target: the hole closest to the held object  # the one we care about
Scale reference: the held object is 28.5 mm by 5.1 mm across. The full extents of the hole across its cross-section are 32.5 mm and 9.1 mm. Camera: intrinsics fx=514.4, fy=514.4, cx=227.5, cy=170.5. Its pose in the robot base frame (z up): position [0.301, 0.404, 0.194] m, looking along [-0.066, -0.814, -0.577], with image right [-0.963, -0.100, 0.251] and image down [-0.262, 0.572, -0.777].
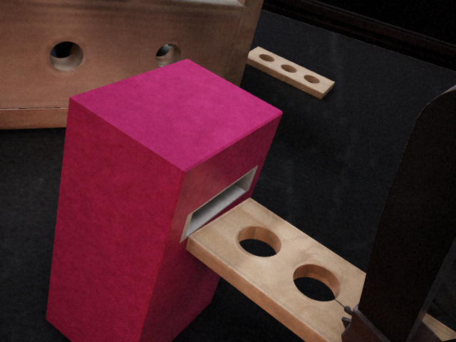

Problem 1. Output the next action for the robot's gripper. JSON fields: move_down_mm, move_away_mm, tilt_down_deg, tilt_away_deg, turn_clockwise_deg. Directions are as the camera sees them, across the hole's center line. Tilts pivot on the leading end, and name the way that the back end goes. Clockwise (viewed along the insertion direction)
{"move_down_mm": -5.4, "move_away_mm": -2.8, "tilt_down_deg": -1, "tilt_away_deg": 8, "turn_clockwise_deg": 2}
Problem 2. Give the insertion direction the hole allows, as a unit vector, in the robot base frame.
[0.88, -0.47, 0.00]
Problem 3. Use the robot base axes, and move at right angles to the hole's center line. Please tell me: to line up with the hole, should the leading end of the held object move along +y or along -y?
-y
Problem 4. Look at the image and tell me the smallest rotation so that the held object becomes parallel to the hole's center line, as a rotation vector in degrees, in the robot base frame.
[-2, -4, 7]
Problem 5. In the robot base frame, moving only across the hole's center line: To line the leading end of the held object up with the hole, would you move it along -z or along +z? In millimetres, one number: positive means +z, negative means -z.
5.9
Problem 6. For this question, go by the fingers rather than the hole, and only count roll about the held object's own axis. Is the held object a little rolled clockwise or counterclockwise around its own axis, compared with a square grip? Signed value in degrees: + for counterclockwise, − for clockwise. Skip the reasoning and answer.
1
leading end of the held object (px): [219, 221]
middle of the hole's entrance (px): [221, 201]
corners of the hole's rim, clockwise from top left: [192, 213], [253, 169], [245, 191], [185, 237]
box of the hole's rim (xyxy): [185, 169, 253, 237]
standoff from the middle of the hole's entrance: 1.9 mm
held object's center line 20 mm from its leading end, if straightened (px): [275, 259]
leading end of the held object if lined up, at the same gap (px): [226, 204]
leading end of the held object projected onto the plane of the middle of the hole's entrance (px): [214, 218]
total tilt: 8°
